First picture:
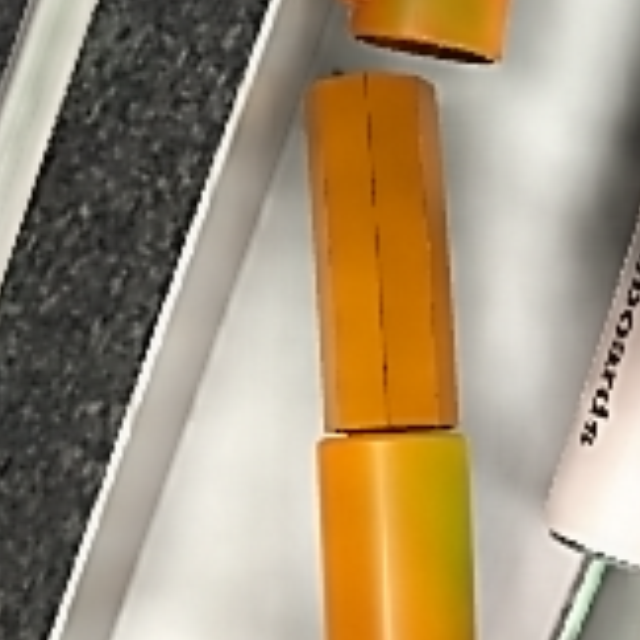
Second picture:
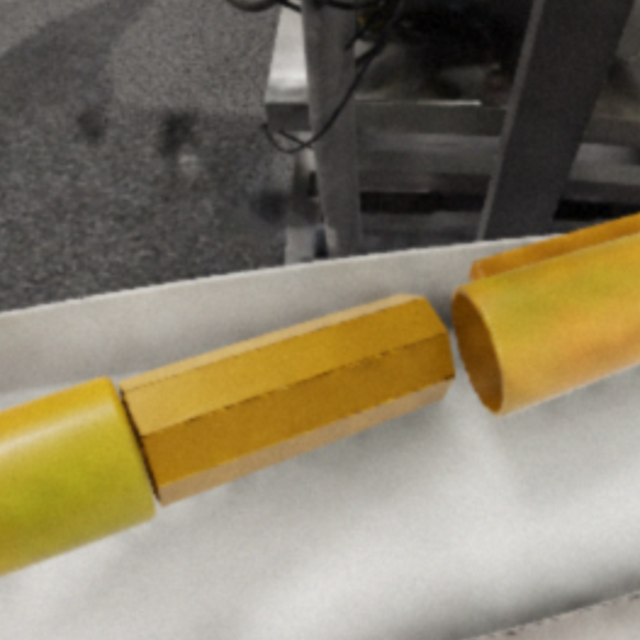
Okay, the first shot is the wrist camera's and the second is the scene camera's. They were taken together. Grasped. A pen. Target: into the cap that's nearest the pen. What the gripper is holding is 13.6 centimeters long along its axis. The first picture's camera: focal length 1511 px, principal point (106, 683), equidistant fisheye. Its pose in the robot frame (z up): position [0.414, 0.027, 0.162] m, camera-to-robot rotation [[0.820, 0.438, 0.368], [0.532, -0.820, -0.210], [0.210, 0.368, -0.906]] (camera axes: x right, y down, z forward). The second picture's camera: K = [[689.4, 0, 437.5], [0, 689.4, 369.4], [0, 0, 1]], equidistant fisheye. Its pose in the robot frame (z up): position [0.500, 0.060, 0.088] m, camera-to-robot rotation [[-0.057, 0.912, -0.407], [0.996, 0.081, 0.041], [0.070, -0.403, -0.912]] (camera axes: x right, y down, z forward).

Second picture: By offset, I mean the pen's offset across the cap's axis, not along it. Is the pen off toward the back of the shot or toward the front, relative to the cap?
Toward the back

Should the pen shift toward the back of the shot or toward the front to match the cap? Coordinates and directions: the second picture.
Toward the front
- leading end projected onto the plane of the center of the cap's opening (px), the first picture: (377, 42)
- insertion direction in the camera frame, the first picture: [0.14, -0.93, -0.35]
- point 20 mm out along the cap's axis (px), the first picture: (393, 237)
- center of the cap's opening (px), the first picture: (424, 49)
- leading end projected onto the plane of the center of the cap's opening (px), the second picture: (460, 333)
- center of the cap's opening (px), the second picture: (476, 353)
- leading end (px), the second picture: (422, 346)
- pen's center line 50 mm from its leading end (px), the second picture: (10, 490)

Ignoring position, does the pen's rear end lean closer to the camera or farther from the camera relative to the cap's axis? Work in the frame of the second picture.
closer
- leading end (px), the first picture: (369, 89)
